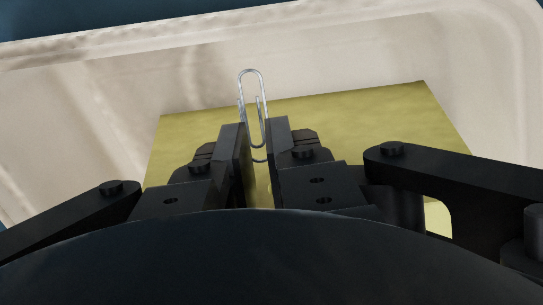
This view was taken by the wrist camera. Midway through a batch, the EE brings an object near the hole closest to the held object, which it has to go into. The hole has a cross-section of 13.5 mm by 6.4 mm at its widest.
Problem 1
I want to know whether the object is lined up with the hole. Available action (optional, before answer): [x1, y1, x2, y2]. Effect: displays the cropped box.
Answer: [180, 60, 350, 230]
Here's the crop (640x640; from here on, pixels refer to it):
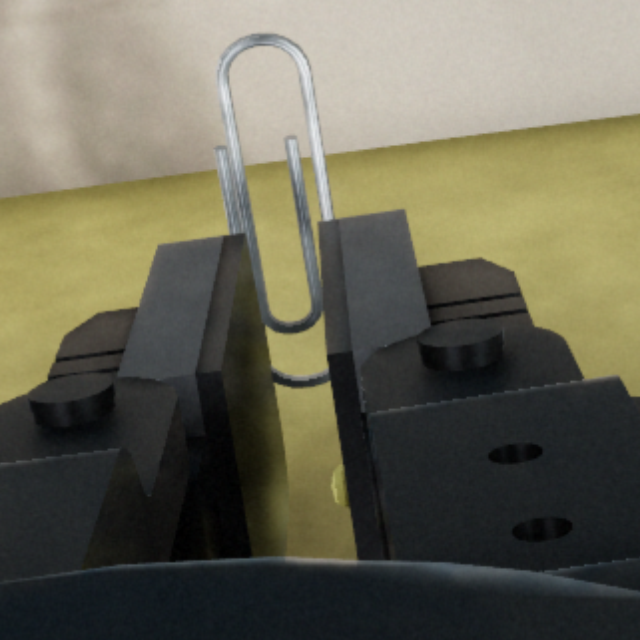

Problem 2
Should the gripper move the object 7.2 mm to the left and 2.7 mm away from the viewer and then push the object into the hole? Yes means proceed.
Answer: No. That move goes the wrong way. Move the object 7.2 mm to the right and 2.7 mm away from the viewer. Then push it straight in.

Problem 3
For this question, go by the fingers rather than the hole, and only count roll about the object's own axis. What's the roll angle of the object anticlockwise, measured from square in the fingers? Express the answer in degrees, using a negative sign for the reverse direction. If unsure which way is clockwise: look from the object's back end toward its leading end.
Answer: 0
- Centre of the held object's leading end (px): [309, 386]
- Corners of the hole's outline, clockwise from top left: [330, 465], [491, 444], [499, 487], [333, 509]
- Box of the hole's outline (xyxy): [330, 444, 499, 509]
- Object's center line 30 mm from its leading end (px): [250, 34]
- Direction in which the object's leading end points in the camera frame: [0.13, 0.85, 0.52]
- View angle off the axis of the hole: 56°
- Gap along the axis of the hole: 11.5 mm
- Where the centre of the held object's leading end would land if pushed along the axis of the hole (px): [328, 507]
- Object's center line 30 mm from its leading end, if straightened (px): [253, 32]
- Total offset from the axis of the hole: 7.7 mm
